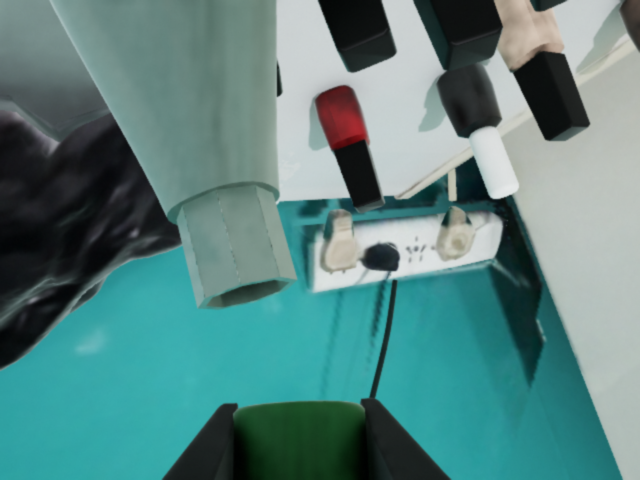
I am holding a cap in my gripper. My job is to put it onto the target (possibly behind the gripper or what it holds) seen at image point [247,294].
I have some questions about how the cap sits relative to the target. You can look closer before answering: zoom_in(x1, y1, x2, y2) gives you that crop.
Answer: zoom_in(90, 140, 430, 480)
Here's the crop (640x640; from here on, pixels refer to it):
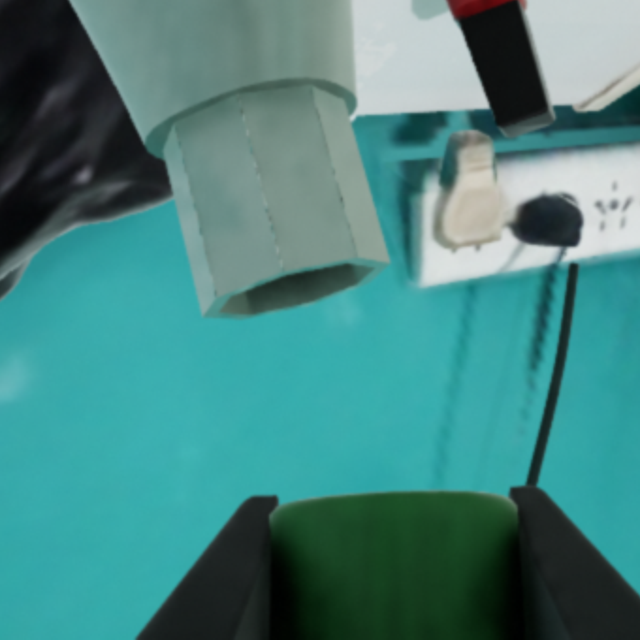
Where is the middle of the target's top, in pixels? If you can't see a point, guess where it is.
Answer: (296, 290)
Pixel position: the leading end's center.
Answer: (392, 501)
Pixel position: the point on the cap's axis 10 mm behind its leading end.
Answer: (396, 617)
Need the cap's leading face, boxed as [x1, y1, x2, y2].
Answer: [267, 488, 516, 512]
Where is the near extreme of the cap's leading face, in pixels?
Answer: (394, 488)
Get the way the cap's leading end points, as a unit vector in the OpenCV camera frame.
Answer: [-0.04, -0.94, 0.34]
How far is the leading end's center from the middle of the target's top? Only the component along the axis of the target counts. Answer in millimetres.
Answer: 21 mm
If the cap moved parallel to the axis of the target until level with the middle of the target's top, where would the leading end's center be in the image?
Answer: (335, 286)
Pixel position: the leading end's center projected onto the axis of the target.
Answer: (354, 512)
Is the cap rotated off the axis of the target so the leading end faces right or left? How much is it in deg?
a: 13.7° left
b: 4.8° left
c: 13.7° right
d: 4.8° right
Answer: c
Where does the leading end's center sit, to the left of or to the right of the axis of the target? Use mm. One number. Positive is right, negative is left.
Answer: 4
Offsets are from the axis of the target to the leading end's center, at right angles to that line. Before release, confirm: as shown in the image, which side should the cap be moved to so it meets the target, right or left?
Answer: Left
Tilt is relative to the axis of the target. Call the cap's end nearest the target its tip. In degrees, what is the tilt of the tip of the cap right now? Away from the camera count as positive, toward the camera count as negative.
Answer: +4.2°
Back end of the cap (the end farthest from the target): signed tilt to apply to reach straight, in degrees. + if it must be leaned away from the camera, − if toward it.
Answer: 4.2°
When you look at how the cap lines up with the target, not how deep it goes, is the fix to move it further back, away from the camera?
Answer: No
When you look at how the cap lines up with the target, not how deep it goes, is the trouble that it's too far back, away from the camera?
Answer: Yes
